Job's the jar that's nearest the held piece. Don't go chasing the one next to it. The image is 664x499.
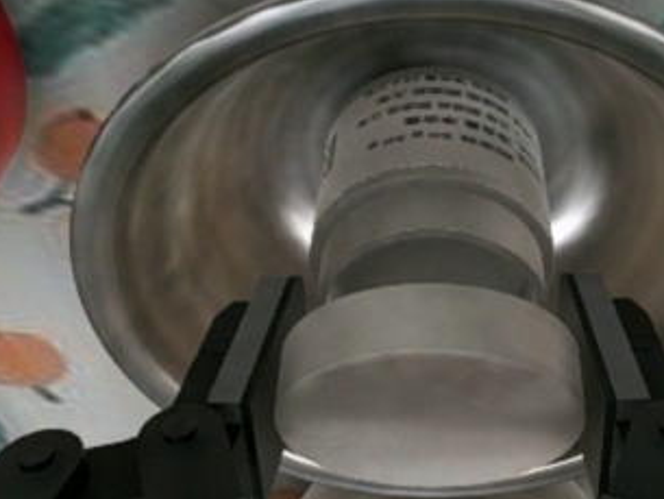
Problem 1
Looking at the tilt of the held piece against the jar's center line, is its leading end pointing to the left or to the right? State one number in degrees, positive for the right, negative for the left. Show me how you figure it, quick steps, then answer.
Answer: Leading end at (430, 363)
10 mm back along its center line: (430, 417)
If it were straight, that would be at (430, 411)
The difference has a component of 0.1 px to the right
At about 6.06 px/mm, that's 0.1 / 6.06 = 0.0 mm
Its rear end leans asin(0.0 / 10) = 0° that way
Final answer: 0
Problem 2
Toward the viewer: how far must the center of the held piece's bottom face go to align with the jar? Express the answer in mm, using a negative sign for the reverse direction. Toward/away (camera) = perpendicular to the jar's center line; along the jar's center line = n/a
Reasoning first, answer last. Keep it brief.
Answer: Leading end at (430, 363), jar at (431, 314)
Gap along the axis ≈ 12.9 mm
Pushed straight on, it lands at (431, 307)
Its miss has a component of 6.6 px toward the viewer
Scale that way ≈ 3.69 px/mm
Offset = 6.6 / 3.69 = 1.8 mm
Final answer: -1.8
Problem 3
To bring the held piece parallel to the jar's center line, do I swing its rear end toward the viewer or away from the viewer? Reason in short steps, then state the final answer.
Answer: If it were straight, the held piece would be seen about 51° from end-on
It's seen about 62° from end-on
Its rear end leans 62 - 51 = 11° away from the viewer, so its leading end points toward the viewer
Final answer: toward
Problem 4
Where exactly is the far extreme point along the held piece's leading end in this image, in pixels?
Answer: (430, 426)
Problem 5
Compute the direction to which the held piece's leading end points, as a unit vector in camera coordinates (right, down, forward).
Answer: [0.00, -0.78, 0.63]
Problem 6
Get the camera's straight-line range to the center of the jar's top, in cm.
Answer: 16.9 cm
